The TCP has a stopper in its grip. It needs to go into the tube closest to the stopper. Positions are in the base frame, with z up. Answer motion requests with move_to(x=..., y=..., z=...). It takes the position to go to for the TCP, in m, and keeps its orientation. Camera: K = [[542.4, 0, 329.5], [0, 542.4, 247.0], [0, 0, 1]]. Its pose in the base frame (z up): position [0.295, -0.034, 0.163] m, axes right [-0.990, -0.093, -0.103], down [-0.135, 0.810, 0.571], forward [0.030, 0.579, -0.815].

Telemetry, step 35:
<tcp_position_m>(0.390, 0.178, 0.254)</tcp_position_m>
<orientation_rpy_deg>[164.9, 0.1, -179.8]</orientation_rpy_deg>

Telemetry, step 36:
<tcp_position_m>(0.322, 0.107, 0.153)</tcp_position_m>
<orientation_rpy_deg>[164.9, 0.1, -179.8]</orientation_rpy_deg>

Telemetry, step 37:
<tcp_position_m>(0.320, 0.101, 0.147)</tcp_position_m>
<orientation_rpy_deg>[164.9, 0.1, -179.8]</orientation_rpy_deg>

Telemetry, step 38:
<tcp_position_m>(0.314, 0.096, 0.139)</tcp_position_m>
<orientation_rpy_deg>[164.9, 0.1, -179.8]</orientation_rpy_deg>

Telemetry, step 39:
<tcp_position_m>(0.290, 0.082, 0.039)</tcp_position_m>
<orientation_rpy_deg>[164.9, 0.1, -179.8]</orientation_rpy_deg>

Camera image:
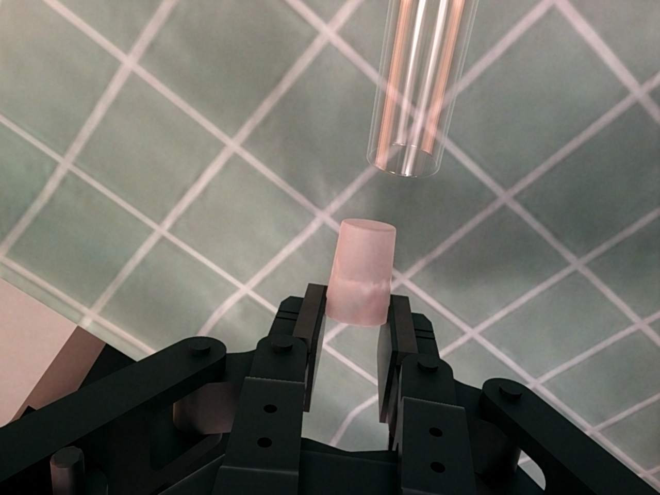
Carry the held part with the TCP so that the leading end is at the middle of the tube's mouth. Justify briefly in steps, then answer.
Now at (0.290, 0.082, 0.039)
Move by (-0.006, -0.020, -0.002)
x: 0.290 - 0.006 = 0.284
y: 0.082 - 0.020 = 0.062
z: 0.039 - 0.002 = 0.037
Answer: move_to(x=0.284, y=0.062, z=0.037)

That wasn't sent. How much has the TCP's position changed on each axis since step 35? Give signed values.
(-0.100, -0.096, -0.215)

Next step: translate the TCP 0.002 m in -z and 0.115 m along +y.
move_to(x=0.290, y=0.197, z=0.037)
